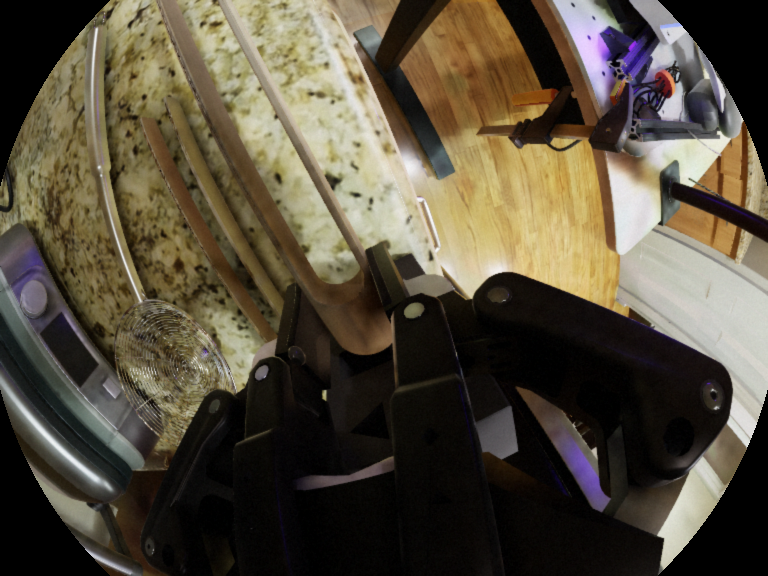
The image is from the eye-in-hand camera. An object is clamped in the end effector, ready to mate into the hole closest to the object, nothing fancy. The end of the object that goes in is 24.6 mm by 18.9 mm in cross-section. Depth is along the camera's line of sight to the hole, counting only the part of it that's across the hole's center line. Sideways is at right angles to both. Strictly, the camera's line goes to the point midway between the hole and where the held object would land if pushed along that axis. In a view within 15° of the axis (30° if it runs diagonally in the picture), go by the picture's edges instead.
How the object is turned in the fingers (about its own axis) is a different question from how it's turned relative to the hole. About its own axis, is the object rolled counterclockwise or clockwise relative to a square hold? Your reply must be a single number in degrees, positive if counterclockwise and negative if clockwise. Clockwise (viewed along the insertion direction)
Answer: +0.8
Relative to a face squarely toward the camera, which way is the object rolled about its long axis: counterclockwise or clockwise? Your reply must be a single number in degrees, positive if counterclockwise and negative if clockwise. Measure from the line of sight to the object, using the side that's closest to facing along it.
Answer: -12.7
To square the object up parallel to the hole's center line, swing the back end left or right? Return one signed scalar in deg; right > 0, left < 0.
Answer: -1.0
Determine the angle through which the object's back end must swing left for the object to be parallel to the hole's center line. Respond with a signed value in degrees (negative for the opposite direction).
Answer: +1.0
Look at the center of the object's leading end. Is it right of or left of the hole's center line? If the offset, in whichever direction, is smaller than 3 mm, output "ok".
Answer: right
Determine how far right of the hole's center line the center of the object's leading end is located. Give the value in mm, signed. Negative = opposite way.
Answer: +10
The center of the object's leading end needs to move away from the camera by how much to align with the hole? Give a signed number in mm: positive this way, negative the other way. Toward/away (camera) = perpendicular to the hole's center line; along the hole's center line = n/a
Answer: +5
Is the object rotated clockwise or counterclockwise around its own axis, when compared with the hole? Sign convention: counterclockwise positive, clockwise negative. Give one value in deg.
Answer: -0.5
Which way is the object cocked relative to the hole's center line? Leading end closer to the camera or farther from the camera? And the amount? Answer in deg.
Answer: closer, 1.3°
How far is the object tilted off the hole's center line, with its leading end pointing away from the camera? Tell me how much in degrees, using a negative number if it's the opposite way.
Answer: -1.3
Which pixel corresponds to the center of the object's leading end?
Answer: (377, 338)
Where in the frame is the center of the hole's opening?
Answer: (363, 356)
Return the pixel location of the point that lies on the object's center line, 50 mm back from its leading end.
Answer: (317, 238)
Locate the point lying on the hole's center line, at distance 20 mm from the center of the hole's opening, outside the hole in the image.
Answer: (341, 325)
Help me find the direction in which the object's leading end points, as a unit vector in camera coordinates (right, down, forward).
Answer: [0.42, 0.79, 0.45]
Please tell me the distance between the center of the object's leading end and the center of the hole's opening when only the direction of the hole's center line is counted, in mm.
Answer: 8 mm
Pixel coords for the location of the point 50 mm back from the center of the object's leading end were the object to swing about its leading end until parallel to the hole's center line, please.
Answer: (315, 240)
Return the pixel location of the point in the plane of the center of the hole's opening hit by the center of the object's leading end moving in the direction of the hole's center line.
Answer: (384, 350)
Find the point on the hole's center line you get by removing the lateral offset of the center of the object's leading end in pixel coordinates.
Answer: (355, 345)
